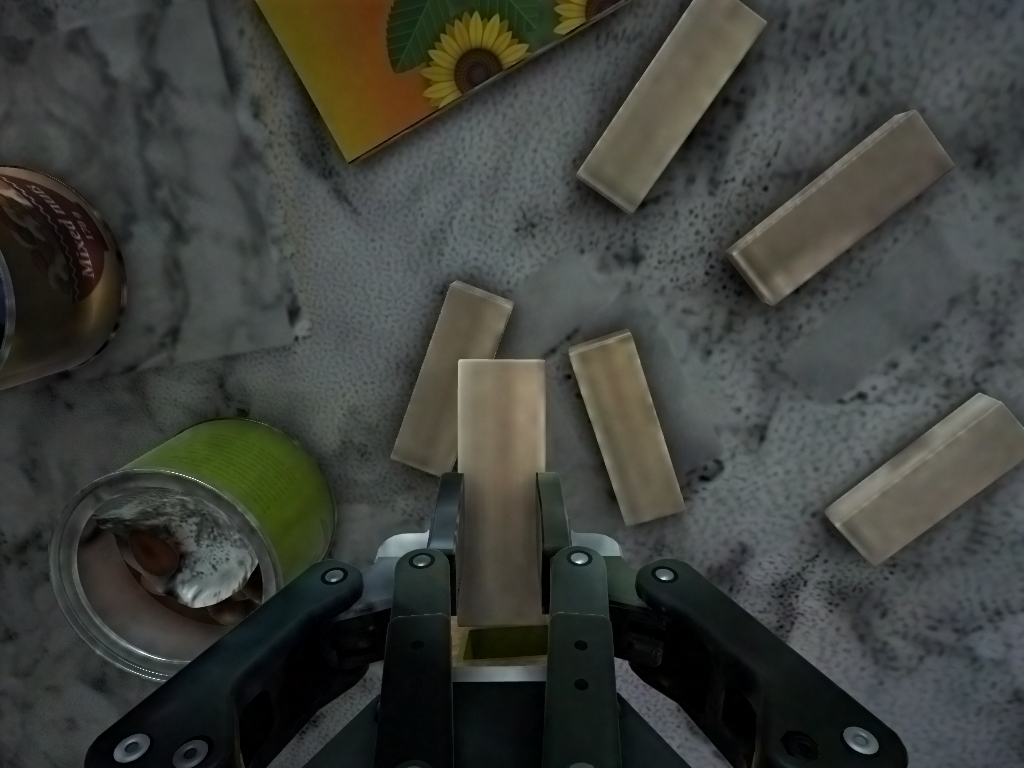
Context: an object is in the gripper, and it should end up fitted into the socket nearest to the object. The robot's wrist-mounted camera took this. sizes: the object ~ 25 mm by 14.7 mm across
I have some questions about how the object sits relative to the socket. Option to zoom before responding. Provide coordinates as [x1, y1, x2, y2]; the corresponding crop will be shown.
[340, 258, 850, 768]
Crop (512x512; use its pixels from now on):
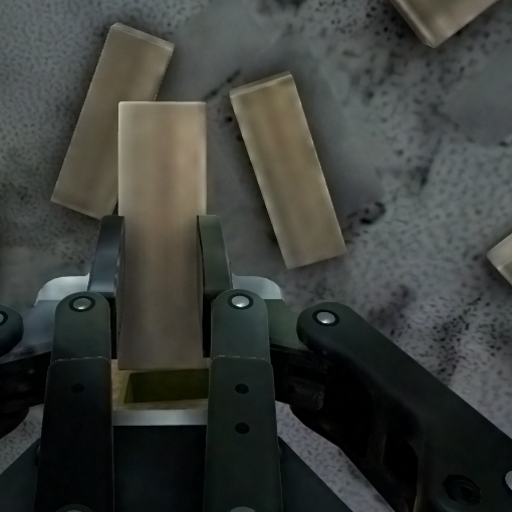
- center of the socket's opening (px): (167, 385)
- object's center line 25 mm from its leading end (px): (161, 275)
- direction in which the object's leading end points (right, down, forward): [0.00, 1.00, -0.01]
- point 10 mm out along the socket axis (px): (163, 356)

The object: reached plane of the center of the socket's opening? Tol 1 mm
no
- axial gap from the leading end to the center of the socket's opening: 15 mm
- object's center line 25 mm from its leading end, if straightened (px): (150, 283)
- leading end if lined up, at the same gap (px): (161, 343)
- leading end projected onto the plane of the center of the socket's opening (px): (167, 405)

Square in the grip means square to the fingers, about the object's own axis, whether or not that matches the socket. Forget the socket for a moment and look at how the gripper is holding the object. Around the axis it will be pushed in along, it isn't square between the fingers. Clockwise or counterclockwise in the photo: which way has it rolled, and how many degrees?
counterclockwise, 3 degrees

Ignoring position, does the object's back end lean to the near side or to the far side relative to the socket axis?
far side

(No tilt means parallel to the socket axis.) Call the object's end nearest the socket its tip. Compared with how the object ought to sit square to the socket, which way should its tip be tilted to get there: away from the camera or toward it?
Away from the camera

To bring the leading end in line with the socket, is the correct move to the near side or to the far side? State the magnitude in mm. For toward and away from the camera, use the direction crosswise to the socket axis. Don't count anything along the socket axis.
10 mm to the far side

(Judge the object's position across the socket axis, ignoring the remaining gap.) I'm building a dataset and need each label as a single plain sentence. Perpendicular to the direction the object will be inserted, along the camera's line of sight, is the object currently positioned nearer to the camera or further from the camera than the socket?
It is positioned nearer to the camera.

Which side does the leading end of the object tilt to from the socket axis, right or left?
left

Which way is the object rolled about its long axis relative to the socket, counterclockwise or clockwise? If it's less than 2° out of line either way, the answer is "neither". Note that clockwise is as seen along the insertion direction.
counterclockwise

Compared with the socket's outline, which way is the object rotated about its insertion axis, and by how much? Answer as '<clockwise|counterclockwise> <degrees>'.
counterclockwise 8
